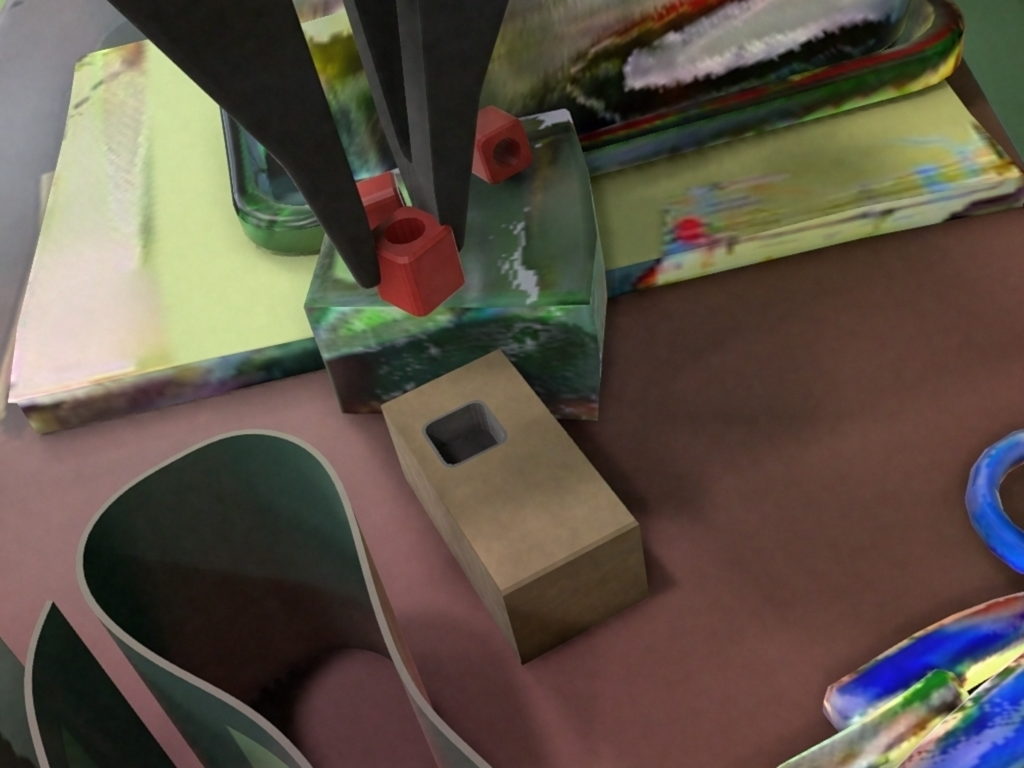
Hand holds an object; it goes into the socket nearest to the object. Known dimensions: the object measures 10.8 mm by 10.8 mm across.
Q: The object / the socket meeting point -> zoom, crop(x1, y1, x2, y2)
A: crop(240, 140, 620, 520)
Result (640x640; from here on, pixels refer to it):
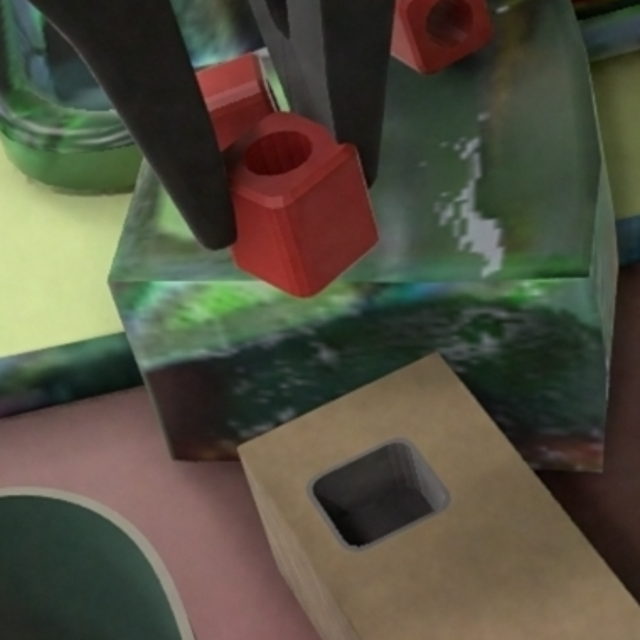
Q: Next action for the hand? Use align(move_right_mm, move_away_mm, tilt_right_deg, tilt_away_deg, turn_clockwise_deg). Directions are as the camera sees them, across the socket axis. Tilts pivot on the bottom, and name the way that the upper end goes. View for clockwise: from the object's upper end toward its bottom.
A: align(0.2, 0.1, 1, -1, 21)
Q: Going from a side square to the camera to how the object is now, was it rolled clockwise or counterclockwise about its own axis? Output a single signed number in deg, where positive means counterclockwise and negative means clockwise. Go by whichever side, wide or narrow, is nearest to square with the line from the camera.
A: 34
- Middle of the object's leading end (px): [308, 254]
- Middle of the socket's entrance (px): [377, 493]
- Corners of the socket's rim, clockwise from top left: [306, 483], [402, 437], [451, 503], [351, 552]
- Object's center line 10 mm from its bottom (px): [283, 170]
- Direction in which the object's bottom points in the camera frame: [0.17, 0.69, 0.70]
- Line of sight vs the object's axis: 51°
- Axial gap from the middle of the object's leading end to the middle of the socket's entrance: 33.7 mm
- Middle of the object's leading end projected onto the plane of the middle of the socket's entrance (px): [375, 494]
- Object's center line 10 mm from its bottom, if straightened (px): [285, 170]
